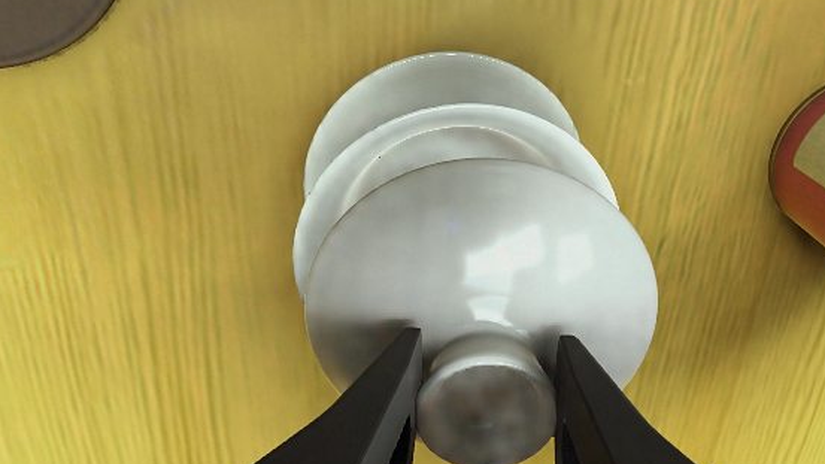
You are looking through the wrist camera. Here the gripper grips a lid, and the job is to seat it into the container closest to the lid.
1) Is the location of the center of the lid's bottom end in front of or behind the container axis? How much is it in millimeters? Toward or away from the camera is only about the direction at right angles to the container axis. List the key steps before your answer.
Leading end at (482, 315), container at (462, 260)
Gap along the axis ≈ 33.3 mm
Pushed straight in, it lands at (464, 236)
Its miss has a component of 22.9 px toward the viewer
Scale that way ≈ 3.22 px/mm
Offset = 22.9 / 3.22 = 7.1 mm
Answer: 7.1 mm in front

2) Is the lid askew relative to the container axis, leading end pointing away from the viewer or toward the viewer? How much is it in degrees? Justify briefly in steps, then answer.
If it were straight, the lid would be seen about 39° from end-on
It's seen about 37° from end-on
Its tail end leans 39 - 37 = 2° toward the viewer, so its leading end points away from the viewer
Answer: 2° away

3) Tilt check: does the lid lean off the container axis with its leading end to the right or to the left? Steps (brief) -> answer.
Leading end at (482, 315)
20 mm back along its center line: (485, 382)
If it were straight, that would be at (498, 382)
The difference has a component of 12.8 px to the left
At about 5.42 px/mm, that's 12.8 / 5.42 = 2.4 mm
Its tail end leans asin(2.4 / 20) = 7° that way, so its leading end points to the right
Answer: right

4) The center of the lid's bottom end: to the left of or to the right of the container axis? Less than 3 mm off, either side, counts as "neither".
neither
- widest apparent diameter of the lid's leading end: 350 px
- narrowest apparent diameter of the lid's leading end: 287 px
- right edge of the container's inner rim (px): (610, 225)
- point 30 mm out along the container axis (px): (478, 332)
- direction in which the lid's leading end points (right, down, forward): [-0.04, -0.40, 0.92]
